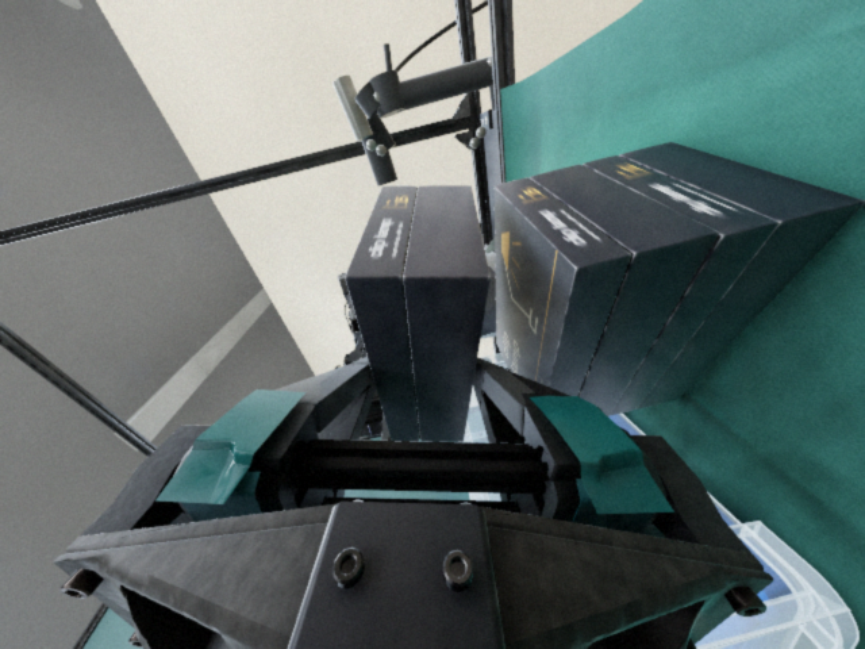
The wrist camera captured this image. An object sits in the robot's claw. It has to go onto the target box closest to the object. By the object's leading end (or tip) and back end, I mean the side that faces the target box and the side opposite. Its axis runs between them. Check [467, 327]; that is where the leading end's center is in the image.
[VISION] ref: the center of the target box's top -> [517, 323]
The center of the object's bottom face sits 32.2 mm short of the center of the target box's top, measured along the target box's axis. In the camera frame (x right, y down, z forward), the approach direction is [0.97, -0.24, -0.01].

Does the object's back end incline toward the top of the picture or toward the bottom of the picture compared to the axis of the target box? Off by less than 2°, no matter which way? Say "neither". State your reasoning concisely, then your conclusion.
Leading end at [467, 327]
50 mm back along its center line: [389, 327]
If it were straight, that would be at [391, 346]
The difference has a component of 18.9 px toward the top of the picture
At about 1.56 px/mm, that's 18.9 / 1.56 = 12.1 mm
Its back end leans asin(12.1 / 50) = 14° that way, so its leading end points toward the bottom of the picture
So: up
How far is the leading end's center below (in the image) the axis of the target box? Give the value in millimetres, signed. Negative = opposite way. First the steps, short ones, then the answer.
Leading end at [467, 327], target box at [517, 323]
Gap along the axis ≈ 32.2 mm
Pushed straight on, it lands at [516, 315]
Its miss has a component of 7.6 px toward the top of the picture
Scale that way ≈ 1.57 px/mm
Offset = 7.6 / 1.57 = 4.8 mm
So: -4.8
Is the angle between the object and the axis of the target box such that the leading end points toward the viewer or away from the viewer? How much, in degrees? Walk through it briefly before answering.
If it were straight, the object would be seen about 84° from end-on
It's seen about 84° from end-on
Its back end leans 84 - 84 = 0°
So: 0°
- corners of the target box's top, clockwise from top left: [493, 184], [575, 268], [537, 435], [496, 343]
